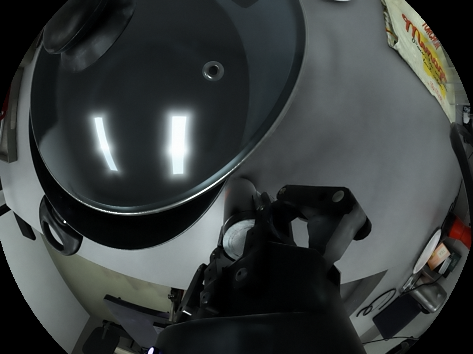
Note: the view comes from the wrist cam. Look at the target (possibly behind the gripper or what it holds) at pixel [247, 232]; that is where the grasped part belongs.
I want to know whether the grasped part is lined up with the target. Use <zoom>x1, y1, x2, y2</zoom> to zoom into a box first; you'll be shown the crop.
<zoom>190, 170, 290, 270</zoom>
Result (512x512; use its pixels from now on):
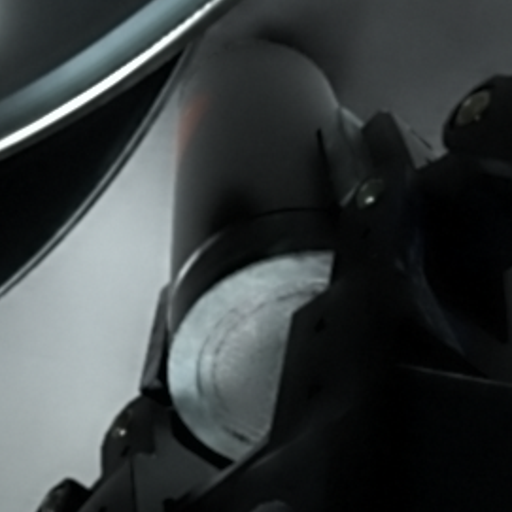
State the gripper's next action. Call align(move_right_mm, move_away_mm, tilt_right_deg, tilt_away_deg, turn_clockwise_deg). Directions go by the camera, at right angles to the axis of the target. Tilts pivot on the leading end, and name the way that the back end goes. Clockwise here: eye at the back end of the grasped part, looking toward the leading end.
align(-0.2, 0.4, 0, 0, 0)
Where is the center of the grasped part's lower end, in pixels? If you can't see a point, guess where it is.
[297, 323]
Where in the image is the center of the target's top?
[294, 318]
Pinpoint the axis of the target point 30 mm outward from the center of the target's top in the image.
[319, 443]
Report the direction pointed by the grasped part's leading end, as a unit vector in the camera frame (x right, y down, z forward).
[-0.05, -0.27, 0.96]
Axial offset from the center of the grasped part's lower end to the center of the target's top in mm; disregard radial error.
2.2 mm
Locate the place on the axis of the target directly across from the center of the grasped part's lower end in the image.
[296, 326]
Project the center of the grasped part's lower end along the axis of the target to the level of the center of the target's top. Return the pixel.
[296, 316]
